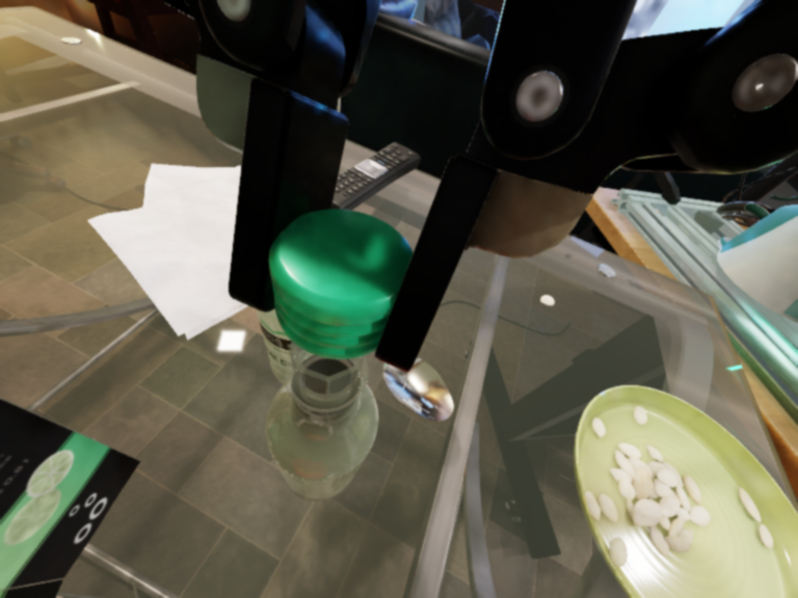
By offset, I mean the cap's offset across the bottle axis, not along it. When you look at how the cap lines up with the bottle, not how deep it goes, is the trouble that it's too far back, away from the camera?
No

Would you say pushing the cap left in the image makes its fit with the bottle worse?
No
